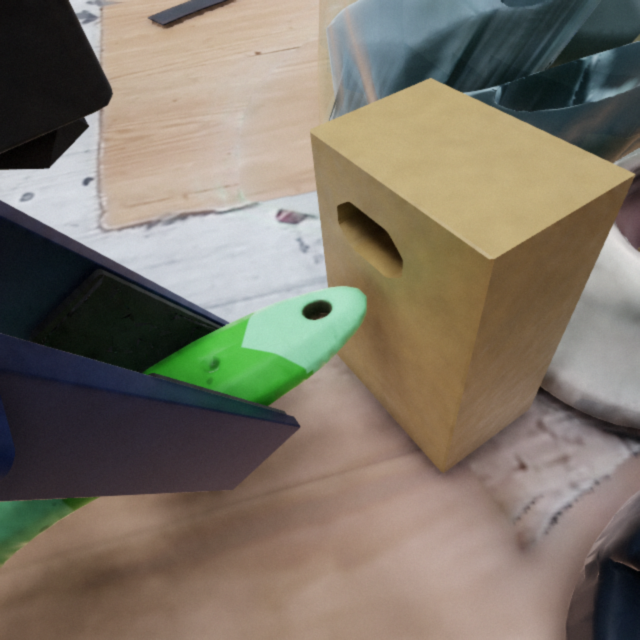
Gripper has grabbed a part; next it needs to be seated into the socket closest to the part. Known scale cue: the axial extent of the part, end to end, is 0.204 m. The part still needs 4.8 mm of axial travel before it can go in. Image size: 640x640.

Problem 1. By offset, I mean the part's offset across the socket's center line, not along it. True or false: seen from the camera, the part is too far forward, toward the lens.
False

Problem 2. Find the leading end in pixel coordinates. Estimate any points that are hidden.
(362, 296)

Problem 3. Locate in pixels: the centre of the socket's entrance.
(368, 240)

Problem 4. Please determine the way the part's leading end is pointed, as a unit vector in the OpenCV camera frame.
[0.83, -0.48, 0.29]

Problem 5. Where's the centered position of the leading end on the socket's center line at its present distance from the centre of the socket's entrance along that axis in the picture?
(354, 247)

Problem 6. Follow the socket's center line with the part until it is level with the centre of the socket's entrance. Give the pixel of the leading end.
(375, 288)

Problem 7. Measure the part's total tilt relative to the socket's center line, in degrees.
1
